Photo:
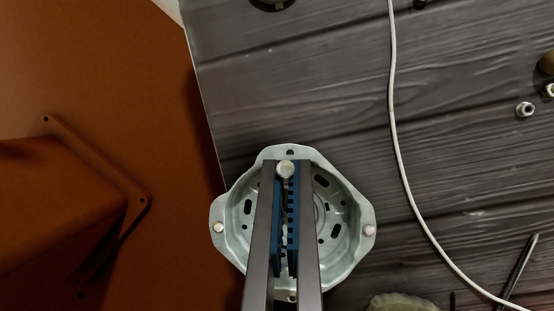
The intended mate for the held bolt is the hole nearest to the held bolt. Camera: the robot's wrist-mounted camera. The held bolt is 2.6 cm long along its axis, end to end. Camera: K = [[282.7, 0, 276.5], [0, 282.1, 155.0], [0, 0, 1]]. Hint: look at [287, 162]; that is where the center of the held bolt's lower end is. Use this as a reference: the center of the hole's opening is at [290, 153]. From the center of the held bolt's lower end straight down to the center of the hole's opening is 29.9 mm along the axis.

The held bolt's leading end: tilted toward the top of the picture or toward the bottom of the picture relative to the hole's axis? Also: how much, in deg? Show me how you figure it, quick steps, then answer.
Leading end at [287, 162]
20 mm back along its center line: [285, 167]
If it were straight, that would be at [285, 172]
The difference has a component of 4.3 px toward the top of the picture
At about 2.38 px/mm, that's 4.3 / 2.38 = 1.8 mm
Its rear end leans asin(1.8 / 20) = 5° that way, so its leading end points toward the bottom of the picture
So: down, 5 degrees
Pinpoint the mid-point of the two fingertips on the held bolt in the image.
[287, 177]
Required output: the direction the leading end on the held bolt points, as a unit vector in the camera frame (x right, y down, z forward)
[0.08, -0.07, 0.99]
